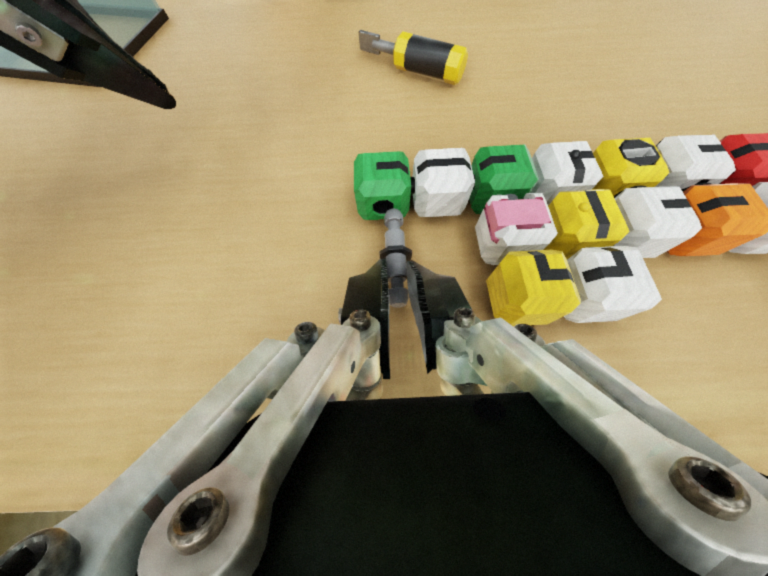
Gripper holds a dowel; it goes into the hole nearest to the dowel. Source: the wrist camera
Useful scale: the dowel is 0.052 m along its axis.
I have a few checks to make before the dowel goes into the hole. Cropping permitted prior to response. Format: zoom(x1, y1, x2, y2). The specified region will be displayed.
zoom(340, 180, 440, 280)
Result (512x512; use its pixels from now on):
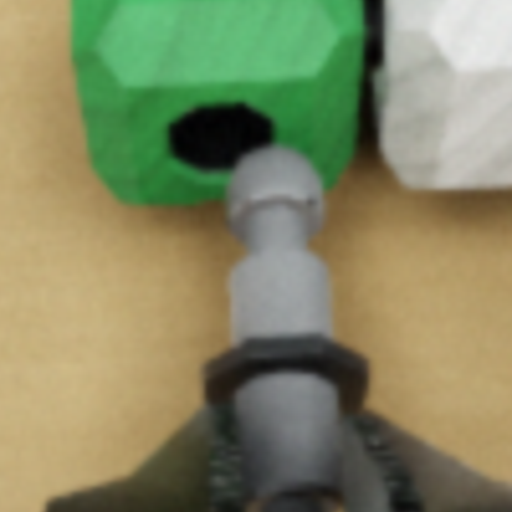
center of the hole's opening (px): (221, 143)
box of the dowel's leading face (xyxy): [231, 140, 314, 193]
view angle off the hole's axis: 52 degrees
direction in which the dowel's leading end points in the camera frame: [-0.03, -0.93, 0.38]
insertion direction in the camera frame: [-0.04, -0.93, 0.36]
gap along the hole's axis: 0.13 cm
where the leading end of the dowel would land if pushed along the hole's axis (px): (272, 156)
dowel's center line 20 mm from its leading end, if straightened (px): (283, 335)
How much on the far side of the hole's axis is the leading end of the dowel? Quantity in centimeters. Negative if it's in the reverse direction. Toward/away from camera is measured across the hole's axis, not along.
0.28
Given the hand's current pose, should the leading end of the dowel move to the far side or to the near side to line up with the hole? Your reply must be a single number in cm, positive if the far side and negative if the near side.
-0.28
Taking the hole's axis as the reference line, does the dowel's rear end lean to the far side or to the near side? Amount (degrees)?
1 degree to the near side
